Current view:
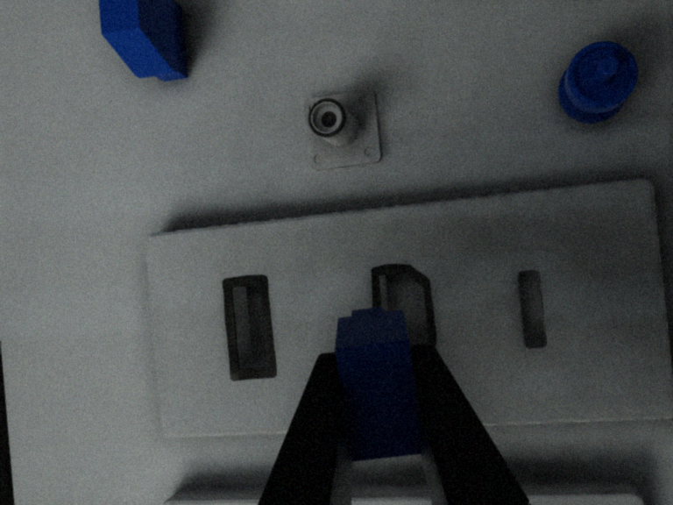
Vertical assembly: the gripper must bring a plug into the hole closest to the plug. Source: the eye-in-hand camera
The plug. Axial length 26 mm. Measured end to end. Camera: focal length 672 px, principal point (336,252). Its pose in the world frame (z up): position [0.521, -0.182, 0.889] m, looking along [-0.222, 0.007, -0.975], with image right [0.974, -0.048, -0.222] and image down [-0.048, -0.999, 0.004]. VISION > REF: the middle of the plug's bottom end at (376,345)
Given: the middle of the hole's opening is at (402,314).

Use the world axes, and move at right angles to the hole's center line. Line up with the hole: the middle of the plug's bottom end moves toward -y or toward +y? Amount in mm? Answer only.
5.2 mm +y

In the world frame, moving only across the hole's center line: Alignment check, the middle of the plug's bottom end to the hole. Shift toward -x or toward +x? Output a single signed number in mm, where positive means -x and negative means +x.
-3.9

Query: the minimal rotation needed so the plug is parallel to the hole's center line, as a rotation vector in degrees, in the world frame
[-14, -10, 0]

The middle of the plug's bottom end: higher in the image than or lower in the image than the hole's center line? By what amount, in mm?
5.4 mm lower

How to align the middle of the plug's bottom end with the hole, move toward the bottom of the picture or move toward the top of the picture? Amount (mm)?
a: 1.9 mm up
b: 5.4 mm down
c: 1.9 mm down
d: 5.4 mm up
d

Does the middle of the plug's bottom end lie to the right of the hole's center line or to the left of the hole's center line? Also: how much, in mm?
3.7 mm left

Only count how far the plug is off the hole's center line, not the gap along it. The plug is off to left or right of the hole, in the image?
Left

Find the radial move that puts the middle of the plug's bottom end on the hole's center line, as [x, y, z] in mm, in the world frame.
[3.9, 5.2, 0.0]

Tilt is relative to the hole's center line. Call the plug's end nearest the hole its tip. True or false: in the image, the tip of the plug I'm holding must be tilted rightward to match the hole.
True

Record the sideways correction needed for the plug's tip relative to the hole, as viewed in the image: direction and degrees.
Right, 10°

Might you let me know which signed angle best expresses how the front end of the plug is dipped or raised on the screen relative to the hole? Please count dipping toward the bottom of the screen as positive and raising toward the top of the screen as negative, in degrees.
-13°

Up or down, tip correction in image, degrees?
Down 13°

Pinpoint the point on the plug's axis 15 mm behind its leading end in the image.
(378,375)

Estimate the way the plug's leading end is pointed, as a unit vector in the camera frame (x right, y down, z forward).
[0.04, -0.23, 0.97]

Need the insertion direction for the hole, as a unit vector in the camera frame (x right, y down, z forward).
[0.22, 0.00, 0.97]

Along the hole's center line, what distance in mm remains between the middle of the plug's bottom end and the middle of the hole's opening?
Hard to tell when looking along the axis: about 10 to 26 mm. A look from the side would help.

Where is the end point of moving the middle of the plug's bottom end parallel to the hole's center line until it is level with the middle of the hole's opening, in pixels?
(386,337)

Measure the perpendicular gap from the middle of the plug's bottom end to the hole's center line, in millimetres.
6.5
